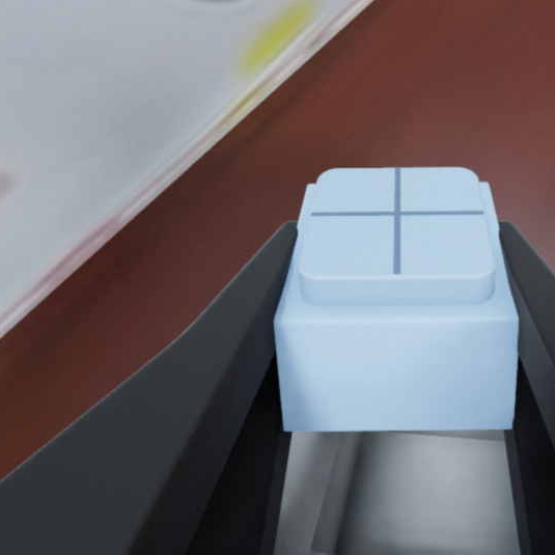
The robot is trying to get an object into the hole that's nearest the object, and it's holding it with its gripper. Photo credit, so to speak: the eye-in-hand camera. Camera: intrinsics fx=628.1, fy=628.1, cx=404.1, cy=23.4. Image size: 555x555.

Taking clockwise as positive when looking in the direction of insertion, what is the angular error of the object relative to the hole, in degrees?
-9°
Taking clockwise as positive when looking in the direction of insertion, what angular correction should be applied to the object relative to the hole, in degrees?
9°
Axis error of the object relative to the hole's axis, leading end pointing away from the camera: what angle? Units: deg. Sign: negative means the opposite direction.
1
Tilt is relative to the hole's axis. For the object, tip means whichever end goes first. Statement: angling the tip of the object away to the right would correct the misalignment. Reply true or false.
true
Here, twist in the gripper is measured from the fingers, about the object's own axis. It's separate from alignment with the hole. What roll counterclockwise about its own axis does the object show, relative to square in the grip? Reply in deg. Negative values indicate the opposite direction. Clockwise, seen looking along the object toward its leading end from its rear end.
1
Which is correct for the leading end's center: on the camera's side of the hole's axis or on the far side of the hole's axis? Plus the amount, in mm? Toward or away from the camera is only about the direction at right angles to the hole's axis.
Camera's side, 1.8 mm
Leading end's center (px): (398, 339)
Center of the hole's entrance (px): (424, 461)
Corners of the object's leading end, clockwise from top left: (313, 272), (484, 270), (514, 430), (282, 432)
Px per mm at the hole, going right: 5.6
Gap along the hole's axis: 29.7 mm
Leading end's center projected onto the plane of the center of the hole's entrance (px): (413, 472)
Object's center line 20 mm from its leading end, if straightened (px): (387, 235)
